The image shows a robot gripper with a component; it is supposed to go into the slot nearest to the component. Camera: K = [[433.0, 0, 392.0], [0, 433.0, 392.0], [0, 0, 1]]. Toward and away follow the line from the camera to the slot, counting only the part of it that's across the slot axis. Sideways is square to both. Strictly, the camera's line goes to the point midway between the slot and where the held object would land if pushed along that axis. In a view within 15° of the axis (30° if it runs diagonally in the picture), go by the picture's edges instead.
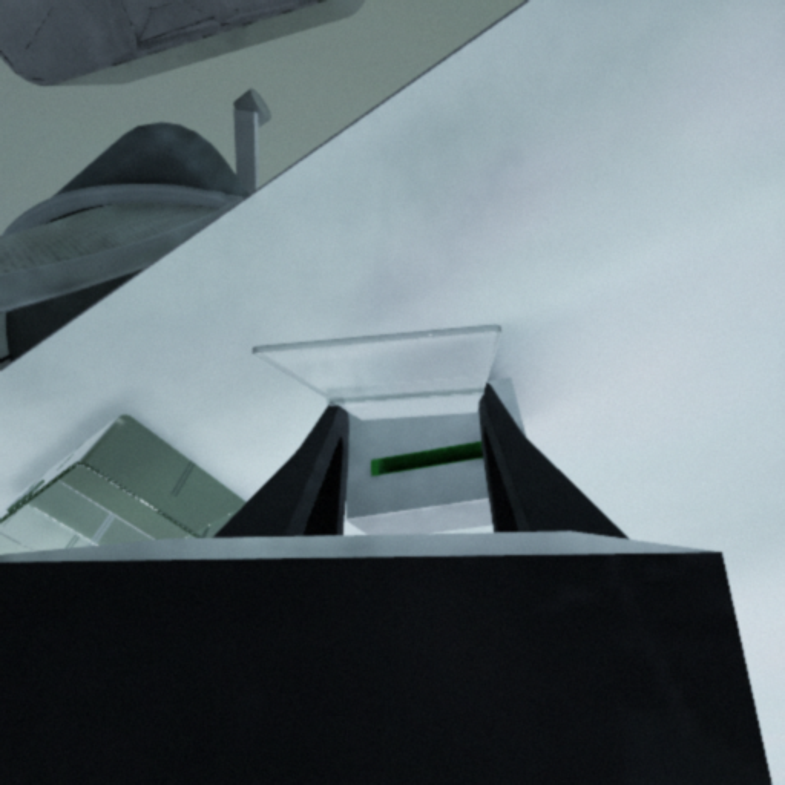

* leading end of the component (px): (418, 414)
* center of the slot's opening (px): (435, 457)
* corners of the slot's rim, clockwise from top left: (378, 459), (494, 439), (497, 454), (378, 474)
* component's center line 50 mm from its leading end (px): (405, 393)
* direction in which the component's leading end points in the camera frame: [0.15, 0.19, 0.97]
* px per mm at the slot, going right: 2.1
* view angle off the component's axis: 9 deg
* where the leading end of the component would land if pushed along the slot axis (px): (429, 437)
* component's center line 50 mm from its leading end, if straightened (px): (387, 350)

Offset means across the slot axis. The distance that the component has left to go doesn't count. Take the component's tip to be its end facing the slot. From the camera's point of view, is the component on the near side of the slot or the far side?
The far side.

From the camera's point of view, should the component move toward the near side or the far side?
Toward the near side.

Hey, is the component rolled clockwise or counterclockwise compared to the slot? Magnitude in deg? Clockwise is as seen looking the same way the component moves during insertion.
clockwise, 5 deg

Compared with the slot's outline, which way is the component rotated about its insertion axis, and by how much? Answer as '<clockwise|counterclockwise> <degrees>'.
clockwise 5

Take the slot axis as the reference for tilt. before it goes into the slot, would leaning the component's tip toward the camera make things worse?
no

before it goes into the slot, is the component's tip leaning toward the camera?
no
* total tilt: 20 deg
